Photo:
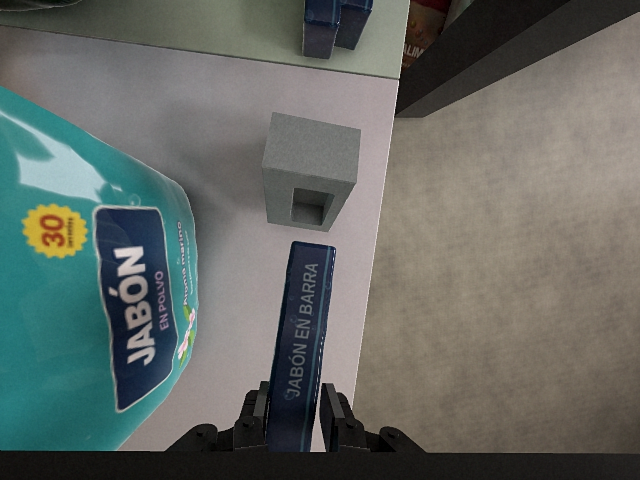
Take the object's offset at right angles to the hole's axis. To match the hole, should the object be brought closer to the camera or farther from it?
Farther
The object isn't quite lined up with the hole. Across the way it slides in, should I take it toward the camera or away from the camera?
away
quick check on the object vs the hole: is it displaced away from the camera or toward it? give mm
toward the camera, 18.3 mm
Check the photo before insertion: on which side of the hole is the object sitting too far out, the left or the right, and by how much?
The right, 4.6 mm
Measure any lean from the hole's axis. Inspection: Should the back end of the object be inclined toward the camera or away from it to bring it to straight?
The back end should be inclined 9° toward the camera.
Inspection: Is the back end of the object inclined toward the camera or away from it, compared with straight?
The back end is inclined 9° away from the camera.
